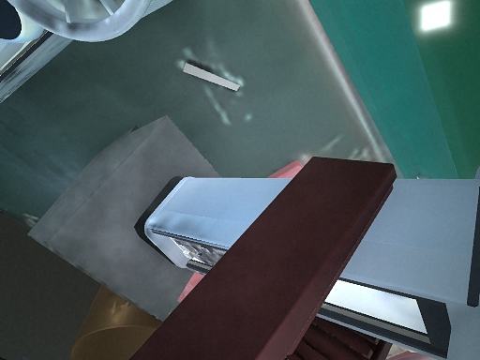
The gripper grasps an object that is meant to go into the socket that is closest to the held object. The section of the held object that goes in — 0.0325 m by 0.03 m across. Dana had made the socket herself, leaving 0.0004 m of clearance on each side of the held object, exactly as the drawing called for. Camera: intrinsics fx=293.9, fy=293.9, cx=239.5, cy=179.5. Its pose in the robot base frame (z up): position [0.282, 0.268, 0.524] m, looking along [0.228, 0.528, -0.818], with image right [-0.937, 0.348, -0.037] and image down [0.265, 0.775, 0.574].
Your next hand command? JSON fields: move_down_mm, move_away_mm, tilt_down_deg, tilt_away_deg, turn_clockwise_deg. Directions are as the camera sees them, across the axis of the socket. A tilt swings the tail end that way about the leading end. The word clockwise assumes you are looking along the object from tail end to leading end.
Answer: {"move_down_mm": -0.4, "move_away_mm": 0.3, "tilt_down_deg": -4, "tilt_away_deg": -5, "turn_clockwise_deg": -3}

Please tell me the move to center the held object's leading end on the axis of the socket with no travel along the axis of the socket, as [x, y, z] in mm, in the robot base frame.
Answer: [-0.2, -0.1, -0.4]

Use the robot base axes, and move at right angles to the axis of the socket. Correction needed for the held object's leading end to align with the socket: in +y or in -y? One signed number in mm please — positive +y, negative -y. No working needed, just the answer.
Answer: -0.1

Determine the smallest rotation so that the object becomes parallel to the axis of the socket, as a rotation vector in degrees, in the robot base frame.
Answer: [4, 0, 5]

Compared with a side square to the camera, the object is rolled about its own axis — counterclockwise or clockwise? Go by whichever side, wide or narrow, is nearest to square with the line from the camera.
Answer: clockwise
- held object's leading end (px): (184, 221)
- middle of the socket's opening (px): (179, 220)
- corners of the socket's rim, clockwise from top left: (177, 170), (218, 213), (180, 270), (130, 229)
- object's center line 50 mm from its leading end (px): (276, 237)
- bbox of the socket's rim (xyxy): [130, 170, 218, 270]
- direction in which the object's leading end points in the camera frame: [-0.72, -0.01, 0.69]
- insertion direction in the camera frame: [-0.67, 0.08, 0.74]
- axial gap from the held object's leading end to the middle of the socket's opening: 5.3 mm
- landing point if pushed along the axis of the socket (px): (178, 221)
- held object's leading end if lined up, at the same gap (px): (185, 220)
